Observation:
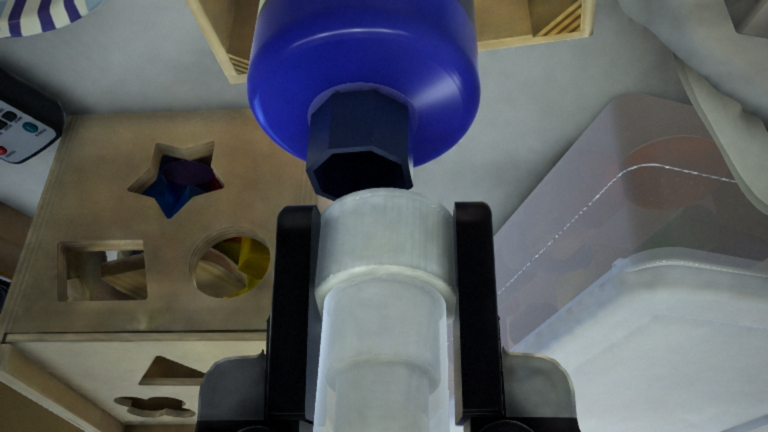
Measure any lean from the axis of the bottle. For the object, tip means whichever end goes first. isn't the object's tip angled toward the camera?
no
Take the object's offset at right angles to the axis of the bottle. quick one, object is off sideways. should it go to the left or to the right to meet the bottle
to the left
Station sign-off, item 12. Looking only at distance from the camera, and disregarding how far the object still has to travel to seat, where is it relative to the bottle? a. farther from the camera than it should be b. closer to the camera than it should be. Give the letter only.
a
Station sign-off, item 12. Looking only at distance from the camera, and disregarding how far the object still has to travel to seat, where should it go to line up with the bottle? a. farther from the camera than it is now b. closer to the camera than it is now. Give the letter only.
b
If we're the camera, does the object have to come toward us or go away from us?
toward us
